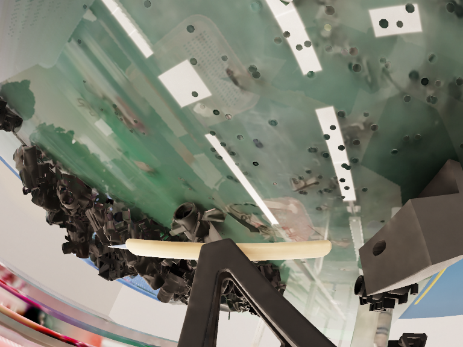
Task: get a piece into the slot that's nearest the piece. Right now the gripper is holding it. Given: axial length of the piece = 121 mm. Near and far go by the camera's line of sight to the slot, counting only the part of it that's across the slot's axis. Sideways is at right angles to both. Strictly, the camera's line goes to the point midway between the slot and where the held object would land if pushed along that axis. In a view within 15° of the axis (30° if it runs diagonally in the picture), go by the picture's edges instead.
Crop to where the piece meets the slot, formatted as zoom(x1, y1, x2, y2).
zoom(230, 127, 450, 347)
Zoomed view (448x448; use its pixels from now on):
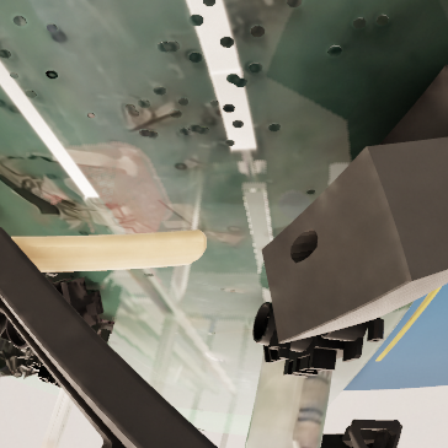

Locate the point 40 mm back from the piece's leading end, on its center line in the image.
(39, 255)

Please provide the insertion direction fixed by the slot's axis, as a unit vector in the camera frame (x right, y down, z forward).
[1.00, -0.03, -0.05]

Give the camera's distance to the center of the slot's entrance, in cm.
14.1 cm

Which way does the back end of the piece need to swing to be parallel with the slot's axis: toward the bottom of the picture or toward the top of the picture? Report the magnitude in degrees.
down, 1°

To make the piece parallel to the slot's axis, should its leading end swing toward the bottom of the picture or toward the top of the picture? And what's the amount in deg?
up, 1°

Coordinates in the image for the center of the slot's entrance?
(303, 246)

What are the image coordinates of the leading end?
(199, 247)

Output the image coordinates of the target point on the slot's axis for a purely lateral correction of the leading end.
(196, 260)

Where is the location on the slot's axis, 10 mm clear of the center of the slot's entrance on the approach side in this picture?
(273, 251)

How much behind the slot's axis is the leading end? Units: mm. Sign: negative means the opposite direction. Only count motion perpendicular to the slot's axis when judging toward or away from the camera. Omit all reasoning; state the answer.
-2.5

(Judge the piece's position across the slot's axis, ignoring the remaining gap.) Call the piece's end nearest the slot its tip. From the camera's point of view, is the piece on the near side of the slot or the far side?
The near side.

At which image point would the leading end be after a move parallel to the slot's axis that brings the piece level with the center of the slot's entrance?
(307, 233)

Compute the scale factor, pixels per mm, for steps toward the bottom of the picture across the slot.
3.6
